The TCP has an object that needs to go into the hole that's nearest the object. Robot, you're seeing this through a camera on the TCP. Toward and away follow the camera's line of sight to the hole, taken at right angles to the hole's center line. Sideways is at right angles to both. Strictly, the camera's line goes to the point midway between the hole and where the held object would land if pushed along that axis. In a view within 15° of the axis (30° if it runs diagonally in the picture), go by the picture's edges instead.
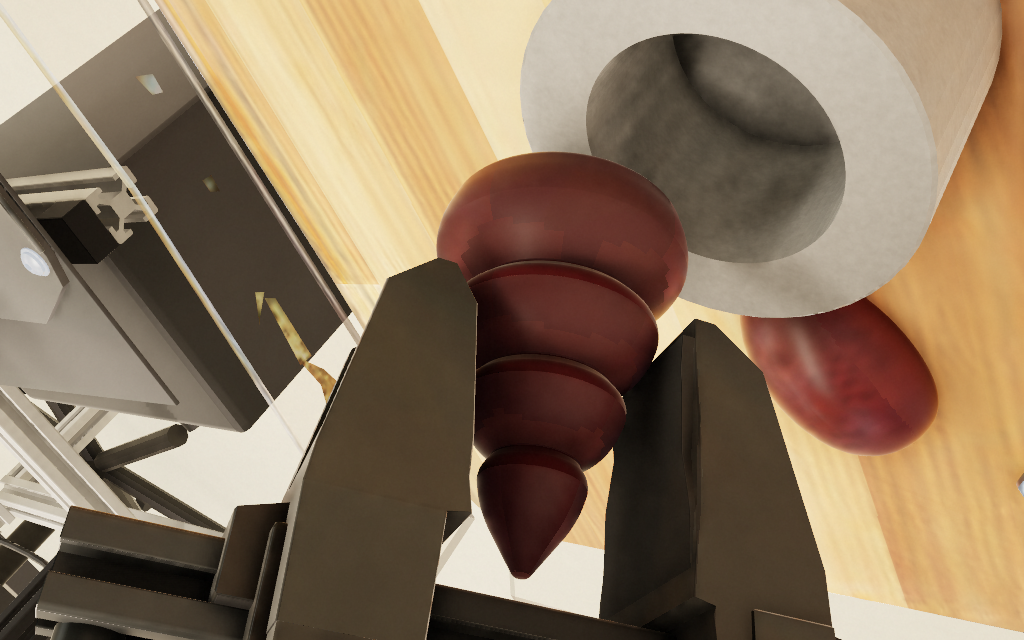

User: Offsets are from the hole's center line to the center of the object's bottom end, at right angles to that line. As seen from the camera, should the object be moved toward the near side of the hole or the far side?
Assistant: near

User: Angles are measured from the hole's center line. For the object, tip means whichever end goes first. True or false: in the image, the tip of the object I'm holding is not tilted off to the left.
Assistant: False

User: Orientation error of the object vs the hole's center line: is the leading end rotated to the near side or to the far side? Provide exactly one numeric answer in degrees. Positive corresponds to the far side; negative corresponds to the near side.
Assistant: -1
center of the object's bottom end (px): (566, 214)
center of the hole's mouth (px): (708, 156)
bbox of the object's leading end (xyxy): [460, 142, 675, 274]
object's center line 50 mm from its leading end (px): (522, 557)
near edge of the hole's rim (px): (780, 65)
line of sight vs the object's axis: 53 degrees
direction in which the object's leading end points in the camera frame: [0.13, -0.85, 0.51]
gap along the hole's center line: 16.3 mm
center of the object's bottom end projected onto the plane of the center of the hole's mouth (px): (617, 147)
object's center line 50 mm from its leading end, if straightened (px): (364, 480)
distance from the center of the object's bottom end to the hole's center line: 14.7 mm
